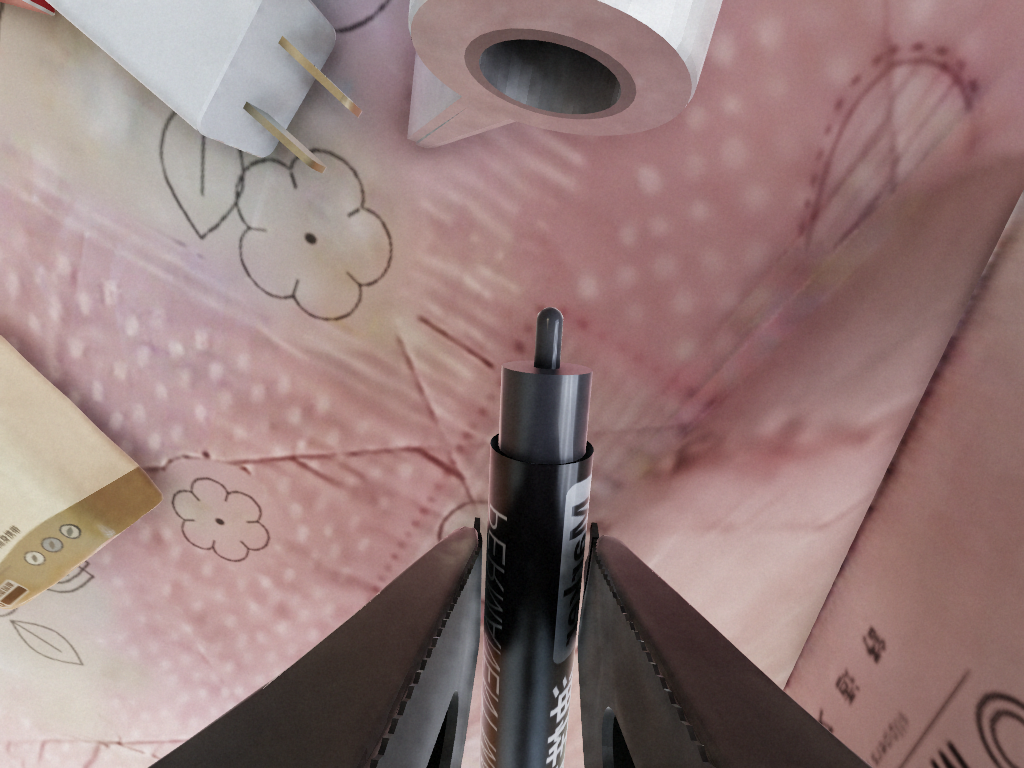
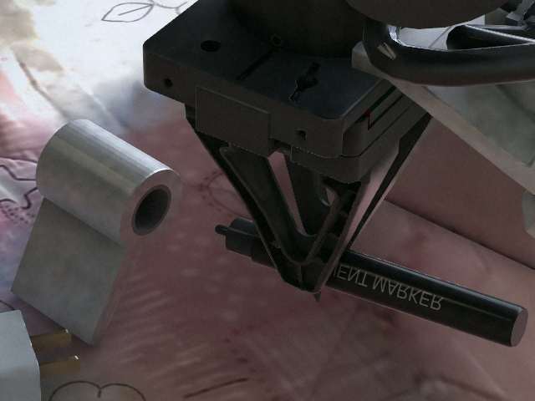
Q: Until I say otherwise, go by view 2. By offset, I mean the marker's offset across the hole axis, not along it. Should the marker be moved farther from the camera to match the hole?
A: No
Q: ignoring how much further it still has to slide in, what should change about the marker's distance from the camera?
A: make it closer
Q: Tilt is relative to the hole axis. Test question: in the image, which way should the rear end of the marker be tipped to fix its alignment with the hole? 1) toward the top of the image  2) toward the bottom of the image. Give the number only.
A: 2
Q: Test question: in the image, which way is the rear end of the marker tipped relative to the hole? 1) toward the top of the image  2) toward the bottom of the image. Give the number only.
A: 1
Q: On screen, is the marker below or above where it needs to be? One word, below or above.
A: above
